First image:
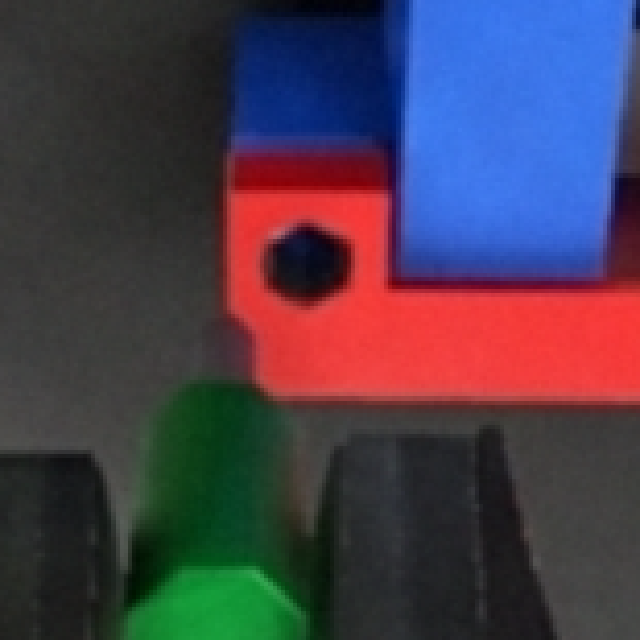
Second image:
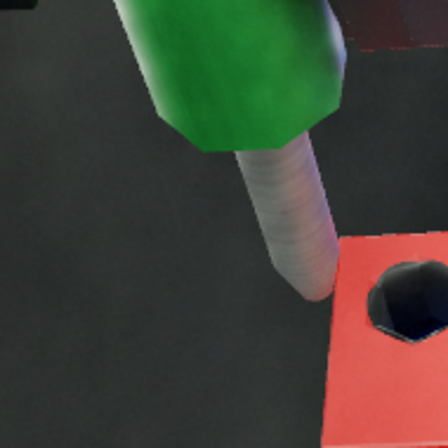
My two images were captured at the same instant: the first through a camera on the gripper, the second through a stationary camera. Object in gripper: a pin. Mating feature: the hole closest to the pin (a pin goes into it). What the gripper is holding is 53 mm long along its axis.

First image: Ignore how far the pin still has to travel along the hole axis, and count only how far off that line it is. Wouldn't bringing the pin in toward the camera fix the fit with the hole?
Yes
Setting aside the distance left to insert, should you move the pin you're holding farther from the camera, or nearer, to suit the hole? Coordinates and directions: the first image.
Nearer
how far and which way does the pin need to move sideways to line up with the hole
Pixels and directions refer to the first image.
7.8 mm right
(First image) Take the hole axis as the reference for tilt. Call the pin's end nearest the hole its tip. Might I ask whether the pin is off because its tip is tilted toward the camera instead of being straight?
No
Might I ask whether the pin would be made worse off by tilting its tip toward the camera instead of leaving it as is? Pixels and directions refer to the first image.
No
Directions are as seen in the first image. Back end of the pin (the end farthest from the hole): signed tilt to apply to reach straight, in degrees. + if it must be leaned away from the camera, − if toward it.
3.8°
